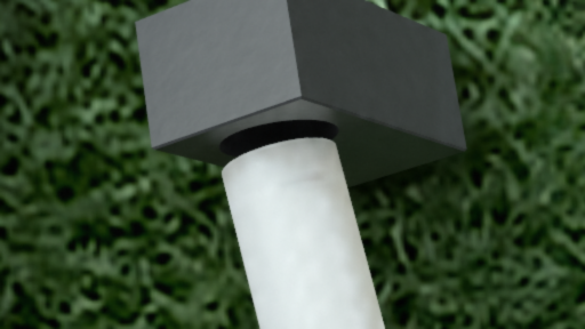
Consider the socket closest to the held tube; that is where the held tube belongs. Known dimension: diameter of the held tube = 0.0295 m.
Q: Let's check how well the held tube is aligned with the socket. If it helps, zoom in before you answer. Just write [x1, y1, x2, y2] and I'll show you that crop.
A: [130, 39, 420, 329]
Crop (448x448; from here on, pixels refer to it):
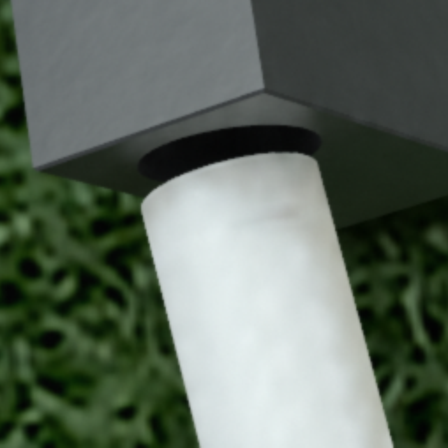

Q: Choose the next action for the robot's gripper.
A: Tilt the held tube's tail end 6° left, pivoting on its leading end. Move the held tube 1 mm right and 3 mm toward the camera. Then slide it straight in.
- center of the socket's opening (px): [229, 155]
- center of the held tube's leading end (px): [228, 185]
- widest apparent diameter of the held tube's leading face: 182 px
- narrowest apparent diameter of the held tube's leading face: 49 px
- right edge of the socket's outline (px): [322, 141]
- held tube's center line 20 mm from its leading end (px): [258, 301]
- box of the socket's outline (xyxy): [137, 124, 321, 183]
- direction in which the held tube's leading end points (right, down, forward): [-0.24, -0.93, 0.26]
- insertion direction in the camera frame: [-0.15, -0.95, 0.27]
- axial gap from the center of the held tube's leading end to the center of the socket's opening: 4 mm
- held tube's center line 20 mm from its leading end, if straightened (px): [246, 303]
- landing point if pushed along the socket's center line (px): [225, 160]
